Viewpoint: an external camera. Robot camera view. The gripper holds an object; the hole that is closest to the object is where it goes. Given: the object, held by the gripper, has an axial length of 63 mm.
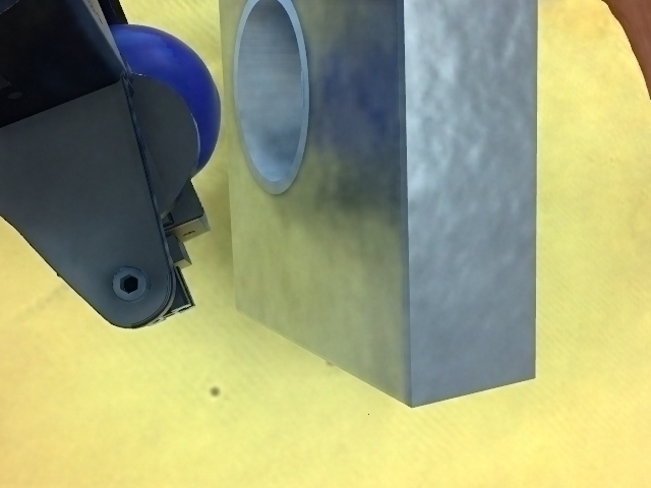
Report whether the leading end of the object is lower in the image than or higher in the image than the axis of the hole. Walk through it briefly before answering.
Leading end at (216, 86), hole at (267, 91)
Gap along the axis ≈ 9.2 mm
Pushed straight in, it lands at (254, 86)
Its miss has a component of 4.6 px up in the image
Scale that way ≈ 4.48 px/mm
Offset = 4.6 / 4.48 = 1.0 mm
=> higher
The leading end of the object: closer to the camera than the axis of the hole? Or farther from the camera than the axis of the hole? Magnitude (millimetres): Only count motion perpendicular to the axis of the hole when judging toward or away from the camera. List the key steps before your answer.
Leading end at (216, 86), hole at (267, 91)
Gap along the axis ≈ 9.2 mm
Pushed straight in, it lands at (254, 86)
Its miss has a component of 13.2 px farther from the camera
Scale that way ≈ 1.67 px/mm
Offset = 13.2 / 1.67 = 7.9 mm
=> 7.9 mm farther
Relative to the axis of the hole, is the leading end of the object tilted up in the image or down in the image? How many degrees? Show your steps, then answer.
Leading end at (216, 86)
10 mm back along its center line: (174, 99)
If it were straight, that would be at (173, 86)
The difference has a component of 13.3 px down in the image
At about 4.56 px/mm, that's 13.3 / 4.56 = 2.9 mm
Its rear end leans asin(2.9 / 10) = 17° that way, so its leading end points up in the image
=> 17° up
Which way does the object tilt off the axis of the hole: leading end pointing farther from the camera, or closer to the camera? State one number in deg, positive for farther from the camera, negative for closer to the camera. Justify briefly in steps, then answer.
If it were straight, the object would be seen about 71° from end-on
It's seen about 94° from end-on
Its rear end leans 94 - 71 = 23° farther from the camera, so its leading end points closer to the camera
=> -23
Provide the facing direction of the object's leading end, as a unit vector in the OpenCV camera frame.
[0.95, -0.30, 0.01]
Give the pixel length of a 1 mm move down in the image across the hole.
4.6
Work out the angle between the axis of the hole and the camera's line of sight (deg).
67
